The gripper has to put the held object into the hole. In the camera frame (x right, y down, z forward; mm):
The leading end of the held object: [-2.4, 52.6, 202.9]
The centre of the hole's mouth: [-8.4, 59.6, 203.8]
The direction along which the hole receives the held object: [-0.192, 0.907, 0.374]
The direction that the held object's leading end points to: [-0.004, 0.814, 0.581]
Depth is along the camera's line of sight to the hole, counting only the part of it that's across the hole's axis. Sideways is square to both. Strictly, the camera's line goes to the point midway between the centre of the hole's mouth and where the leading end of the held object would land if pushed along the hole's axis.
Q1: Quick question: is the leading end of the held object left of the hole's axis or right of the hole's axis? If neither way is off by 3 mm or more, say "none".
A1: right

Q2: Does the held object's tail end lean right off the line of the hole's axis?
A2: no

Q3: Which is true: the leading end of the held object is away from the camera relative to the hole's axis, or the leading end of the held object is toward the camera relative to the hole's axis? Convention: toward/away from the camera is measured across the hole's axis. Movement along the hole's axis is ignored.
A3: away

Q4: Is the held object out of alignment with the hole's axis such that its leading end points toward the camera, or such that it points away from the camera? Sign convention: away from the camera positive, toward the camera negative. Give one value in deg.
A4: +14.5
